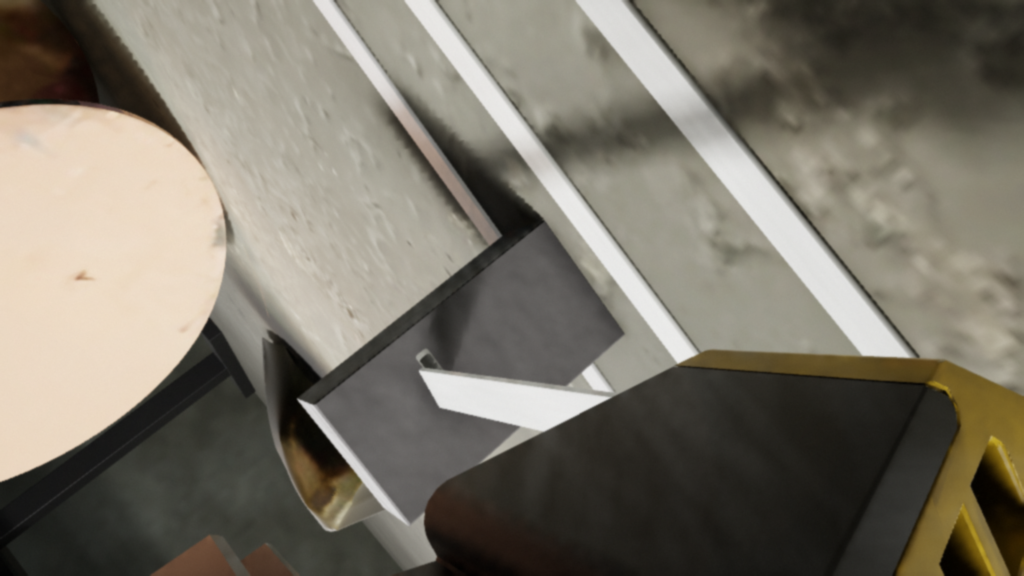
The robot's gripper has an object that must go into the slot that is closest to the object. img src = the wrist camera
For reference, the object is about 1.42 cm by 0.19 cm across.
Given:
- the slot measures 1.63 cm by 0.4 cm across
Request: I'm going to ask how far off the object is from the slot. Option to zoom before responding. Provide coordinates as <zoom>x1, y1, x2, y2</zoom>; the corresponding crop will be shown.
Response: <zoom>360, 340, 490, 470</zoom>
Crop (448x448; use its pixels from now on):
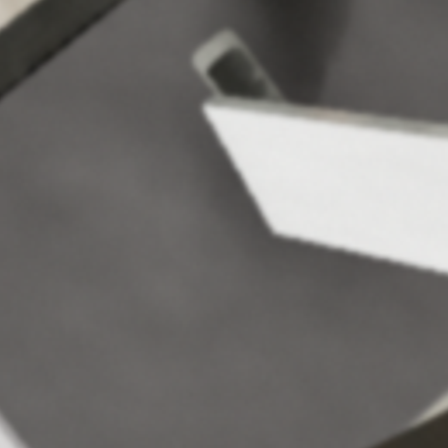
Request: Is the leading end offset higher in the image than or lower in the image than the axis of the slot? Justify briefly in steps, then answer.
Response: Leading end at x=246, y=164, slot at x=272, y=124
Gap along the axis ≈ 4.2 mm
Pushed straight in, it lands at x=234, y=162
Its miss has a component of 42.0 px toward the bottom of the picture
Scale that way ≈ 10.79 px/mm
Offset = 42.0 / 10.79 = 3.9 mm
Answer: lower
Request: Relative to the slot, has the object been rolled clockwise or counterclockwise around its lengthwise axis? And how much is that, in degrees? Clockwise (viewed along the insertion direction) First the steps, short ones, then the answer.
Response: Across its leading end, its midline runs from x=209, y=98 to x=283, y=229
Matched to the slot, that would run from x=202, y=103 to x=290, y=223
So it's rolled about 7° clockwise
Answer: 7 deg clockwise
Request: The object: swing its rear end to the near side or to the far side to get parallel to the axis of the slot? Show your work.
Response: If it were straight, the object would be seen about 16° from end-on
It's seen about 21° from end-on
Its rear end leans 21 - 16 = 5° to the far side, so its leading end points to the near side
Answer: near side
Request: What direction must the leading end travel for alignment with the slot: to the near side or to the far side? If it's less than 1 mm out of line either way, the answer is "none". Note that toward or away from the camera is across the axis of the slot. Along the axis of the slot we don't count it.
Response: far side
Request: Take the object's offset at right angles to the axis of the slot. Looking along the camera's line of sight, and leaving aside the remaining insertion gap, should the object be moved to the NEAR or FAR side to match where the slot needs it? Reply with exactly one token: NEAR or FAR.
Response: FAR
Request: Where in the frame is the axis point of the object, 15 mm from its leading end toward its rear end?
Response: x=308, y=175
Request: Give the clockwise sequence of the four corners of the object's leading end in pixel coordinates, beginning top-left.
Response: x=200, y=104, x=217, y=93, x=291, y=223, x=275, y=234
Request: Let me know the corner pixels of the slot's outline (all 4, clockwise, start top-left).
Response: x=203, y=69, x=236, y=42, x=339, y=179, x=307, y=206
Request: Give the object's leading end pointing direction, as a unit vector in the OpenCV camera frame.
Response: [-0.44, 0.03, 0.90]
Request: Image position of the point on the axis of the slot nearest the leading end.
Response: x=284, y=126
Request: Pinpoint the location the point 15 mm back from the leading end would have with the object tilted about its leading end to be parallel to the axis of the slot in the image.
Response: x=293, y=171
